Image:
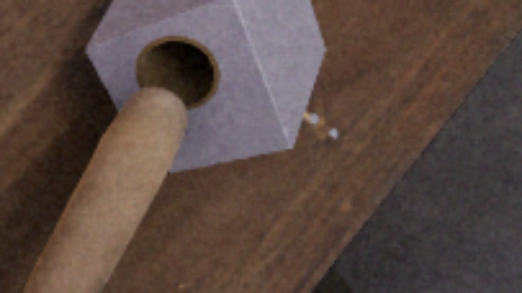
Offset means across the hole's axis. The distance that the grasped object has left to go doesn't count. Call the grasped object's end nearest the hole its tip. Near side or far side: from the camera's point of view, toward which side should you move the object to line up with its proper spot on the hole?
Near side

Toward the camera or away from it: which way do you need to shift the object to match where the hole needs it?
Toward

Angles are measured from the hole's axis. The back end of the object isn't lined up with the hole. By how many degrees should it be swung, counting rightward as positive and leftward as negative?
+1.9°

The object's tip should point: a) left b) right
a

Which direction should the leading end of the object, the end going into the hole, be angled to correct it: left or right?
left
